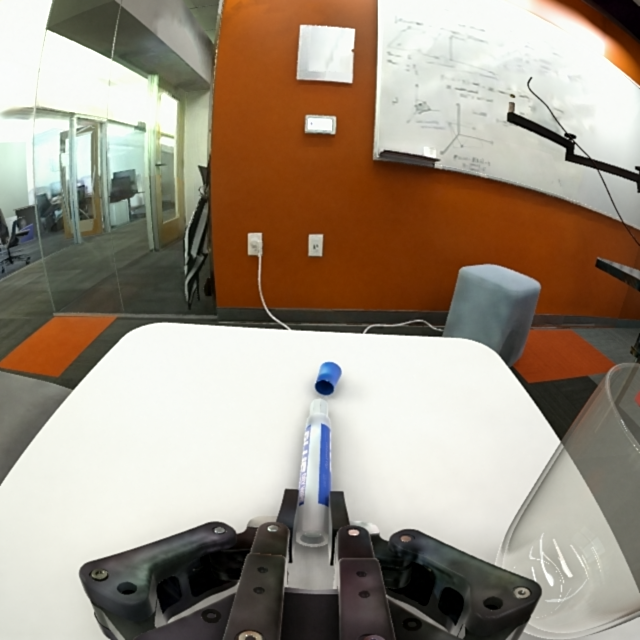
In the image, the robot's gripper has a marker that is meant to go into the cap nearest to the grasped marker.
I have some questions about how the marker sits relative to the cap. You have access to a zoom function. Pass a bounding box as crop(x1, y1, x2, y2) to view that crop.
crop(260, 350, 360, 450)
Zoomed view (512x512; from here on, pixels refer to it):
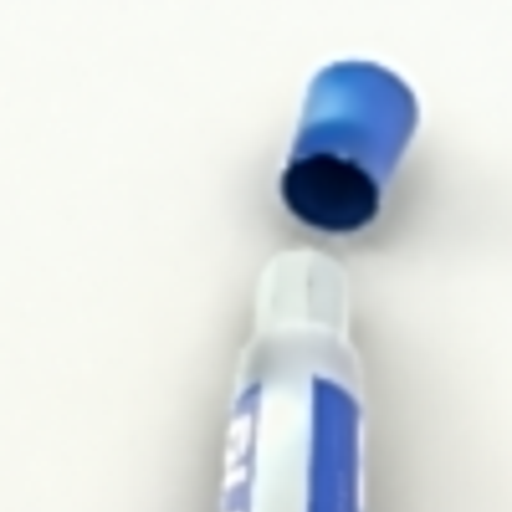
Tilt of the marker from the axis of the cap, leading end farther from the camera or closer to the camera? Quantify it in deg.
7 degrees farther
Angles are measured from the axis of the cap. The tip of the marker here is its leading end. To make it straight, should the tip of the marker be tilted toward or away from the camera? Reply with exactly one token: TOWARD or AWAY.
TOWARD
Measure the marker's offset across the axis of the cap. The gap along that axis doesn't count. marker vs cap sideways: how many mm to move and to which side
1.2 mm, left
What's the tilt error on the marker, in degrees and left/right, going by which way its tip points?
10° left
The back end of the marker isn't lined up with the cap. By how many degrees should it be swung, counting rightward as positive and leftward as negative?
-10°
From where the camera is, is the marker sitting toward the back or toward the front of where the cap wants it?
back
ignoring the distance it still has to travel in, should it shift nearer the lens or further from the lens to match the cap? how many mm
nearer the lens, 3.7 mm
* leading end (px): x=304, y=283
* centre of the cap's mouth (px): x=329, y=192
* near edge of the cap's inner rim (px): x=342, y=157
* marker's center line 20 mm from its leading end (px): x=299, y=371
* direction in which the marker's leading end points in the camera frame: [0.03, -0.36, 0.93]
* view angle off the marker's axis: 36 degrees
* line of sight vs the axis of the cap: 39 degrees
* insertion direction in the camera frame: [0.23, -0.41, 0.88]
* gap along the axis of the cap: 17.1 mm
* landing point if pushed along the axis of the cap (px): x=330, y=212
